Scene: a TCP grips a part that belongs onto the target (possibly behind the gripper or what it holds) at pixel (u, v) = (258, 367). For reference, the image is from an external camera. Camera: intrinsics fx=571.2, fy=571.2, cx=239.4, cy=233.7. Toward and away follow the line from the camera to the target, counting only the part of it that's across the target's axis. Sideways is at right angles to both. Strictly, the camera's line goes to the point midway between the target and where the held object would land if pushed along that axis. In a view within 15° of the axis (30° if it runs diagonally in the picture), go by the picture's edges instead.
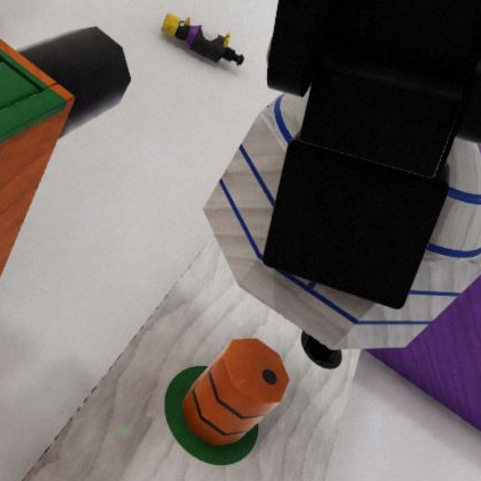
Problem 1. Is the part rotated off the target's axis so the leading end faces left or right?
Right
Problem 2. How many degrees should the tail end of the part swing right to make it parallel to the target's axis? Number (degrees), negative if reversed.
3.2
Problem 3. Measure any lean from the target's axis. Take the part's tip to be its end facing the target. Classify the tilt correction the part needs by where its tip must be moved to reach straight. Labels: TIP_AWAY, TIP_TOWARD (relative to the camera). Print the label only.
TIP_AWAY
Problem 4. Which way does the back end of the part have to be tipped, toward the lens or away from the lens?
Toward the lens
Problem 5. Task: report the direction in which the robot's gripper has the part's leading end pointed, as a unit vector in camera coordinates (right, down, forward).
[-0.46, 0.70, 0.54]
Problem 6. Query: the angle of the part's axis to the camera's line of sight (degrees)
59.8°
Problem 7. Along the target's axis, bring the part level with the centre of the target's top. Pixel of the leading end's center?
(223, 356)
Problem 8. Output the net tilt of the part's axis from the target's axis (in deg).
5.4°
